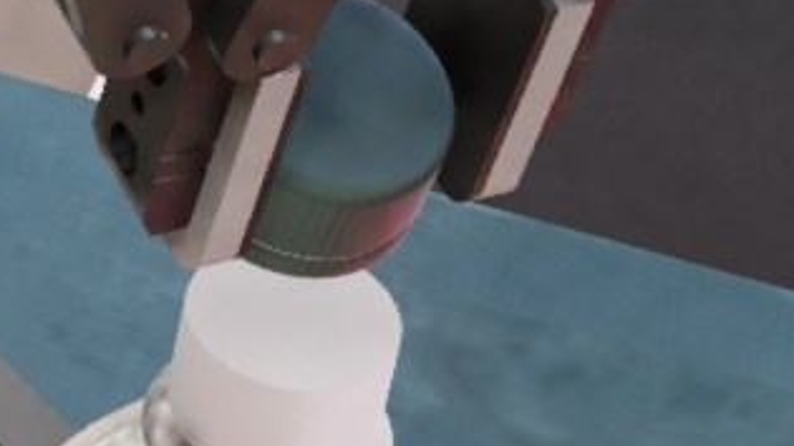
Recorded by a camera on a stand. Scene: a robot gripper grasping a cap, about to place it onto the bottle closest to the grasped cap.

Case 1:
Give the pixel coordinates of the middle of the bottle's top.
(293, 314)
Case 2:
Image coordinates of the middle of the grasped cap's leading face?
(291, 168)
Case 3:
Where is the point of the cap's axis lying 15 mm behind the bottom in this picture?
(328, 99)
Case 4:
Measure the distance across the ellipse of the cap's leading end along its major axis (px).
266 px
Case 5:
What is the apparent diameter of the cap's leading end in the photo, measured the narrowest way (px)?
210 px
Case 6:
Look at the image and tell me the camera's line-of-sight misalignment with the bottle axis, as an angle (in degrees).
49°
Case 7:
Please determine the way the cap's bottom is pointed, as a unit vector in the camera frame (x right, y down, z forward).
[-0.30, 0.52, 0.80]
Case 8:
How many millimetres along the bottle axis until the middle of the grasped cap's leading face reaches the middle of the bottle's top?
24.4 mm
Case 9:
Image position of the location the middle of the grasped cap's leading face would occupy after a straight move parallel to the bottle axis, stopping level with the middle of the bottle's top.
(259, 319)
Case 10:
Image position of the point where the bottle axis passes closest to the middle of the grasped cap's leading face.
(326, 163)
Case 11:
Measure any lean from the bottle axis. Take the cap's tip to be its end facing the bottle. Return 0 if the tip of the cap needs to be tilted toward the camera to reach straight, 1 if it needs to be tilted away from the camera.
0
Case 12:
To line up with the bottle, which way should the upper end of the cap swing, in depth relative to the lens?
Away from the lens
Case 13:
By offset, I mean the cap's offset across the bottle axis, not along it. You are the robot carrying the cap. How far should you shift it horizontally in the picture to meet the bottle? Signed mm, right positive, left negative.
+3.9 mm
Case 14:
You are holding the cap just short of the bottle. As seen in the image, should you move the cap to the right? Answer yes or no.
Yes
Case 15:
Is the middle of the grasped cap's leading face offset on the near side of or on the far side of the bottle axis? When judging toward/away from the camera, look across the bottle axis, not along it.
near side
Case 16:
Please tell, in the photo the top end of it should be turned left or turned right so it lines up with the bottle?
left
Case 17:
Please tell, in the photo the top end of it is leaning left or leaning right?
right
